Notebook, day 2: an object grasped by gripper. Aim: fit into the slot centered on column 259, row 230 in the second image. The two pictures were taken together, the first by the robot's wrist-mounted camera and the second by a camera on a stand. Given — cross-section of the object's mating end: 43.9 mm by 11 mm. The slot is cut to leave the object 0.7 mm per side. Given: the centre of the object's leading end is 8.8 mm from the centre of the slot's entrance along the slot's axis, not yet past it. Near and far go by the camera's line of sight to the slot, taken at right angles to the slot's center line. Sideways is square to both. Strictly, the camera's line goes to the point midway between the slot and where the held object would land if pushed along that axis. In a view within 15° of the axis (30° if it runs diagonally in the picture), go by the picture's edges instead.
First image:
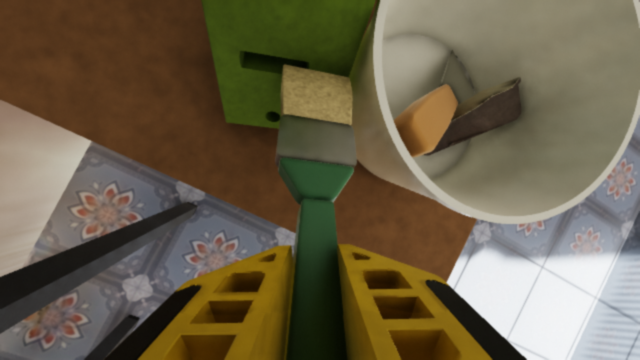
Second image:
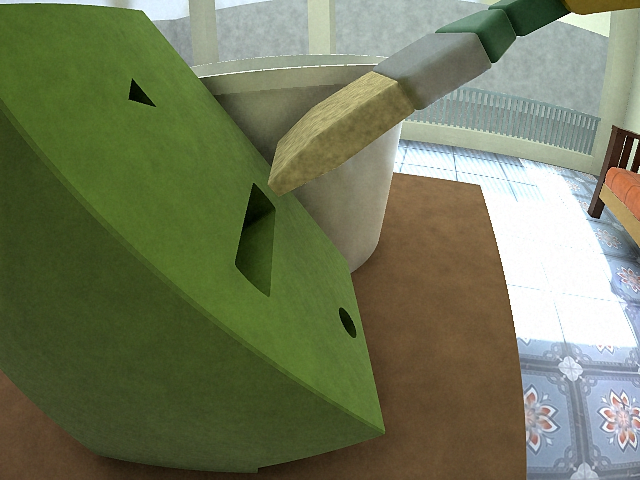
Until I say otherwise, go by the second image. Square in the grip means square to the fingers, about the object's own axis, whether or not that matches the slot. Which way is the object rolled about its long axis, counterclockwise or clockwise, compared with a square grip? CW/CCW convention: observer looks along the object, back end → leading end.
clockwise
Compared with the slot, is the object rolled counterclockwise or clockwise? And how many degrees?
clockwise, 2°
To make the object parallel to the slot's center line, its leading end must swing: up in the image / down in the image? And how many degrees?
up, 2°
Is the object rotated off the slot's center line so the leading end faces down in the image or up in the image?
down
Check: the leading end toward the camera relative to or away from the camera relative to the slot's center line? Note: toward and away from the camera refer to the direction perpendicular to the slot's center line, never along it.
away
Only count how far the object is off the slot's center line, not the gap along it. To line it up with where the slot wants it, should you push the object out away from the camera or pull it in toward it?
Pull in
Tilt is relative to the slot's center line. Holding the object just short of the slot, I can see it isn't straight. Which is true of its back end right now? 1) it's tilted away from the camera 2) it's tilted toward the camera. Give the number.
2
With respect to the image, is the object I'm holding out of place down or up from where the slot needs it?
up
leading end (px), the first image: (316, 74)
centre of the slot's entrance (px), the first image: (274, 64)
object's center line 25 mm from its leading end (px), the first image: (316, 100)
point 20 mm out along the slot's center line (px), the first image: (272, 85)
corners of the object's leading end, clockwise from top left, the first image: (283, 63), (350, 77), (347, 84), (282, 71)
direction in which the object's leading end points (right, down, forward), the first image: [0.00, -0.85, 0.53]
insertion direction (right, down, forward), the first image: [-0.01, -0.87, 0.49]
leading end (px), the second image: (277, 164)
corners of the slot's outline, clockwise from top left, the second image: (253, 181), (275, 207), (269, 300), (233, 267)
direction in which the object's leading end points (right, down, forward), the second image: [-0.81, 0.51, 0.30]
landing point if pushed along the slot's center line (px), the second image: (257, 178)
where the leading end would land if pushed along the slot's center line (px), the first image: (316, 65)
